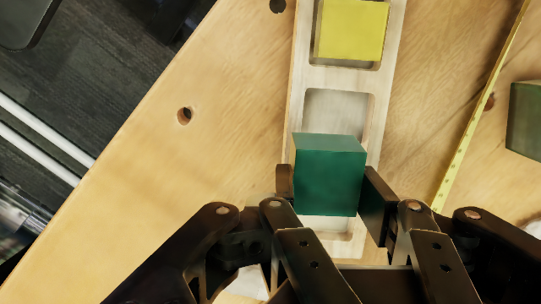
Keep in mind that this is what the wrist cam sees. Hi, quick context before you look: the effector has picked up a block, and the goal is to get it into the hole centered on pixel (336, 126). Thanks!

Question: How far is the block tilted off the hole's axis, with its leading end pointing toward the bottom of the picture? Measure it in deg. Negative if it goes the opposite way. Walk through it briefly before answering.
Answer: Leading end at (319, 163)
20 mm back along its center line: (326, 181)
If it were straight, that would be at (325, 177)
The difference has a component of 4.5 px toward the bottom of the picture
At about 2.01 px/mm, that's 4.5 / 2.01 = 2.2 mm
Its back end leans asin(2.2 / 20) = 6° that way, so its leading end points toward the top of the picture
=> -6
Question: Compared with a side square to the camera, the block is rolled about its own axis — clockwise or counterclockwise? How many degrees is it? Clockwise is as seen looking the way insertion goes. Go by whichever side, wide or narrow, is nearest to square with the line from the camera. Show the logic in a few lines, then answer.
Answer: Across its leading end, its midline runs from (288, 162) to (349, 165)
Square to the camera, that would run from (290, 174) to (348, 152)
So it's rolled about 26° clockwise
=> clockwise, 26 degrees
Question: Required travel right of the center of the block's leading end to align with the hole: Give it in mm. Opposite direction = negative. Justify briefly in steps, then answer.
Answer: Leading end at (319, 163), hole at (336, 126)
Gap along the axis ≈ 14.3 mm
Pushed straight in, it lands at (315, 155)
Its miss has a component of 18.9 px left
Scale that way ≈ 1.81 px/mm
Offset = 18.9 / 1.81 = 10.4 mm
=> 10.4
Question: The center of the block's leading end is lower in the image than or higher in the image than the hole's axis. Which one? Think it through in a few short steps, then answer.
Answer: Leading end at (319, 163), hole at (336, 126)
Gap along the axis ≈ 14.3 mm
Pushed straight in, it lands at (315, 155)
Its miss has a component of 29.3 px toward the bottom of the picture
Scale that way ≈ 1.75 px/mm
Offset = 29.3 / 1.75 = 16.7 mm
=> lower
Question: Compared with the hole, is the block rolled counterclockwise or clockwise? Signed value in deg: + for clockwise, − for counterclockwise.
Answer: -1
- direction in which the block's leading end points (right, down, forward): [-0.03, -0.38, 0.92]
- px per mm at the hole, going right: 1.8
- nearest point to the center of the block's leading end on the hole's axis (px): (341, 132)
